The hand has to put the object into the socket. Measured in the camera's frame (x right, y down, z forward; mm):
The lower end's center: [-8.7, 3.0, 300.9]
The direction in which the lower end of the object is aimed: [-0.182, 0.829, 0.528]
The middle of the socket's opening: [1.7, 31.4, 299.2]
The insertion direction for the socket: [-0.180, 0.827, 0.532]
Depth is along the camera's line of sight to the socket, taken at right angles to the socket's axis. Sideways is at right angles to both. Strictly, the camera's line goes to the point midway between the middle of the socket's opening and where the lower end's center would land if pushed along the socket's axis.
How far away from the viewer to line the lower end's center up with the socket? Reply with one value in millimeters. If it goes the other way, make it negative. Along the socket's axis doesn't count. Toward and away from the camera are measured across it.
-15

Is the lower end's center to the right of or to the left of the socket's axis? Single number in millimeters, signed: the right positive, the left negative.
-16

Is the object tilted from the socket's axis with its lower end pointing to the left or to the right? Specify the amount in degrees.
left, 0.1 degrees

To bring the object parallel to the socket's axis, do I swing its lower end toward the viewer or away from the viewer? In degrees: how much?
away, 0.2 degrees
